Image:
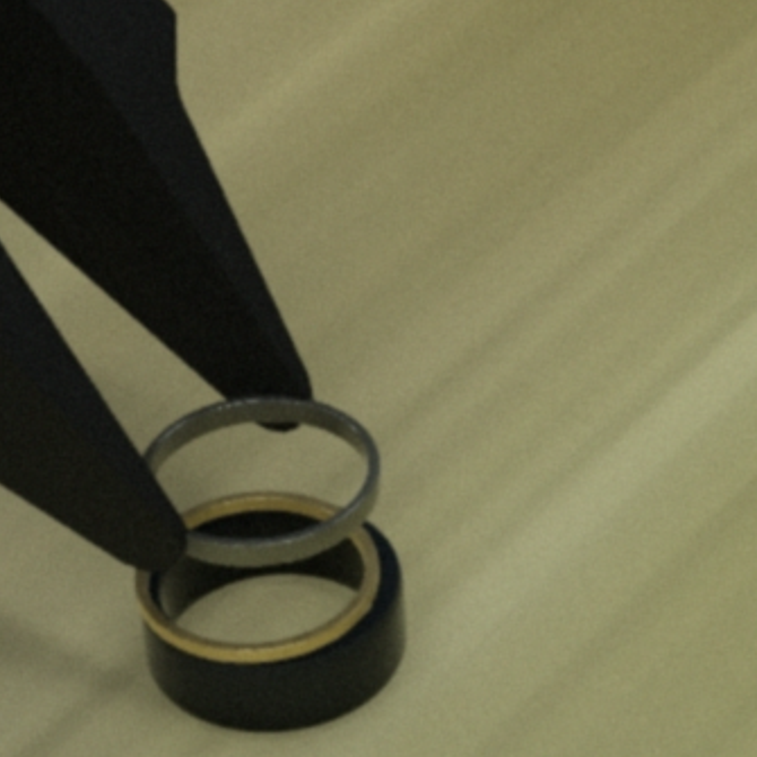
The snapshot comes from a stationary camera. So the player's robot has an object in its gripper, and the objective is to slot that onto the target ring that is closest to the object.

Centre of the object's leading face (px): [260, 490]
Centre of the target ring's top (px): [256, 567]
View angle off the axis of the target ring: 50 deg
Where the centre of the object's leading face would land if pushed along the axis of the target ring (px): [268, 568]
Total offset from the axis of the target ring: 1.1 mm
